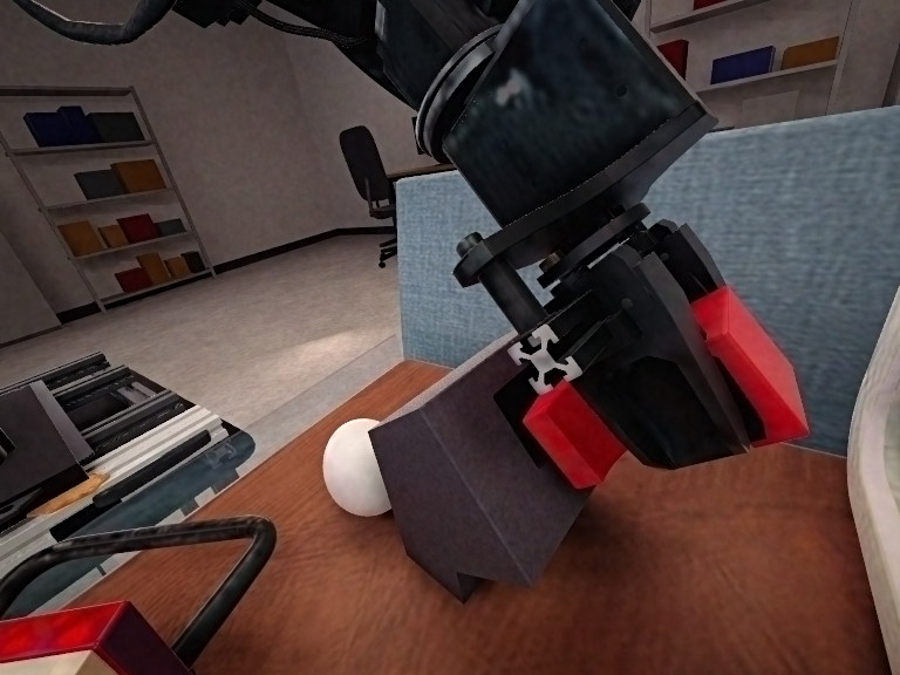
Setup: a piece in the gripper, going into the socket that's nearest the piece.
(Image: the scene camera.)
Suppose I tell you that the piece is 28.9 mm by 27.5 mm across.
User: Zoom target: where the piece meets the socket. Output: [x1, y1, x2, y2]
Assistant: [450, 200, 900, 650]
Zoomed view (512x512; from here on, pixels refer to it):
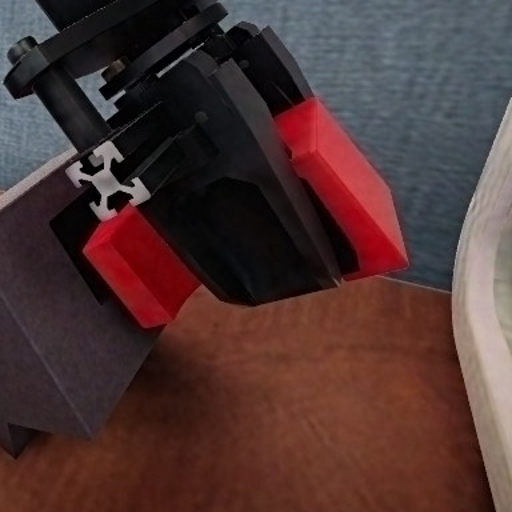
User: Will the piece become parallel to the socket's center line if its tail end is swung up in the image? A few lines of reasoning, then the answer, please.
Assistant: Leading end at (128,258)
50 mm back along its center line: (306,190)
If it were straight, that would be at (312,217)
The difference has a component of 27.3 px up in the image
At about 4.98 px/mm, that's 27.3 / 4.98 = 5.5 mm
Its tail end leans asin(5.5 / 50) = 6° that way, so its leading end points down in the image
Answer: No
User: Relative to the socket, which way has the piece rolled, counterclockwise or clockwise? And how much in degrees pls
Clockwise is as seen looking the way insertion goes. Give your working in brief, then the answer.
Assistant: Across its leading end, its midline runs from (99,222) to (157,294)
Matched to the socket, that would run from (101,220) to (156,297)
So it's rolled about 6° counterclockwise
Answer: 6 degrees counterclockwise
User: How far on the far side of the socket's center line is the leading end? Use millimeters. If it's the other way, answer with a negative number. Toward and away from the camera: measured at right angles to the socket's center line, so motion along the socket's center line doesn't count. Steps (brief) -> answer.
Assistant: Leading end at (128,258), socket at (101,237)
Gap along the axis ≈ 5.7 mm
Pushed straight in, it lands at (114,261)
Its miss has a component of 5.5 px farther from the camera
Scale that way ≈ 2.25 px/mm
Offset = 5.5 / 2.25 = 2.4 mm
Answer: 2.4
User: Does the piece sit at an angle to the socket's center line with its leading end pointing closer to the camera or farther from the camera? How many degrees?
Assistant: 5 degrees closer
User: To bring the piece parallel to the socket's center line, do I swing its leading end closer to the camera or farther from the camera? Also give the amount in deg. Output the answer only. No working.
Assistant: 5 degrees farther
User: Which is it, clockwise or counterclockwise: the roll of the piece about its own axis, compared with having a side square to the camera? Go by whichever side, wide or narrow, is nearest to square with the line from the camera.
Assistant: Counterclockwise
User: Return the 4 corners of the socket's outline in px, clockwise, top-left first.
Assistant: (47,223), (100,177), (147,250), (101,307)
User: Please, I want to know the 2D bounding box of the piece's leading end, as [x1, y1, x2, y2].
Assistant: [79, 197, 169, 330]
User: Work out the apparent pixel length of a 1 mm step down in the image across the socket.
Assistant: 3.3
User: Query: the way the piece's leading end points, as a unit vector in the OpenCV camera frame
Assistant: [-0.57, 0.46, 0.69]
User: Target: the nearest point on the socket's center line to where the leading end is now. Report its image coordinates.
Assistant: (114,233)
